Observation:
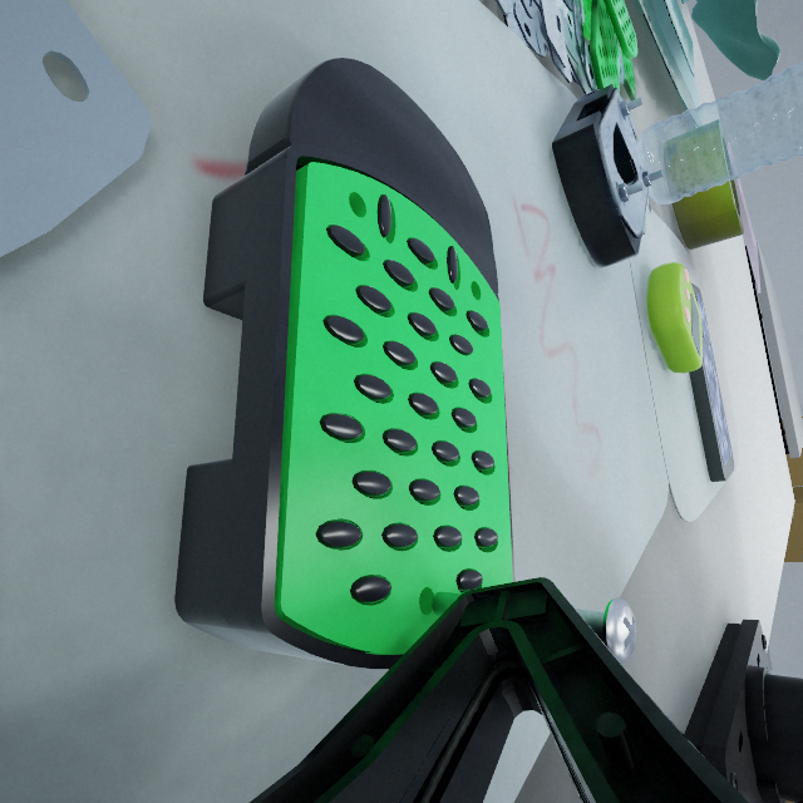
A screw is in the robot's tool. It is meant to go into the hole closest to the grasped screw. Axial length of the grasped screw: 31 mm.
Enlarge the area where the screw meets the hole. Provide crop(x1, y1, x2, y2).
crop(370, 540, 500, 670)
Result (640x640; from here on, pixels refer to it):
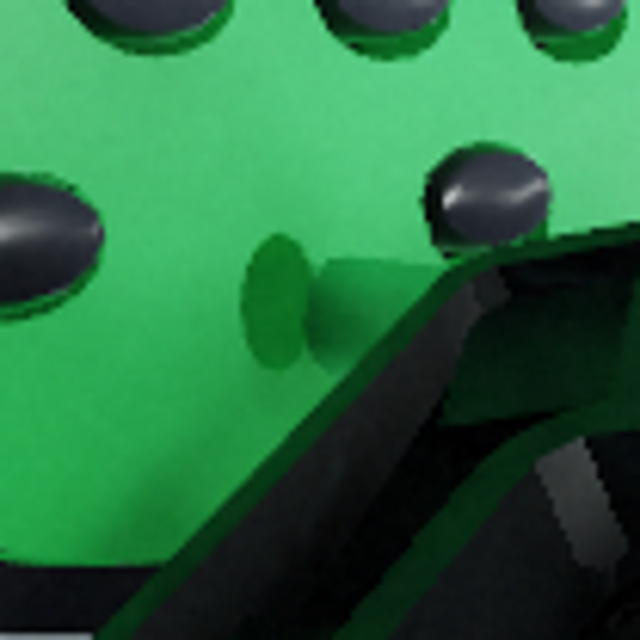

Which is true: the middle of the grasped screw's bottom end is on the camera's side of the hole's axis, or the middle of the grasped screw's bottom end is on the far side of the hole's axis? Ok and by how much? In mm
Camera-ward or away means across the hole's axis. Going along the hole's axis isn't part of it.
far side, 2 mm

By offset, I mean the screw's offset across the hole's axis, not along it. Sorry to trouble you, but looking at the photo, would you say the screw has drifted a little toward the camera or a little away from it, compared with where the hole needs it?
away

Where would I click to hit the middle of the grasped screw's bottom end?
[340, 315]

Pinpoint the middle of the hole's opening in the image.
[279, 302]

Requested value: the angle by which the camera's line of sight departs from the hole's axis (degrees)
55°

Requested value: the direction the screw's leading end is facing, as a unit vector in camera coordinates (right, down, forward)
[-0.73, 0.13, 0.67]

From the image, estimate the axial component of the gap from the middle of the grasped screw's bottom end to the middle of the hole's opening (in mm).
1 mm

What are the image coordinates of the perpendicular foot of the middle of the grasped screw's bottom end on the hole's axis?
[304, 303]

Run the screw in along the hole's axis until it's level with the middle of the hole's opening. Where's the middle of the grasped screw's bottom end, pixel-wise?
[315, 313]

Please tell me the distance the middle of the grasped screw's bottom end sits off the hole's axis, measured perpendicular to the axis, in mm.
2 mm

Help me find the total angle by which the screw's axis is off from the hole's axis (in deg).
6°
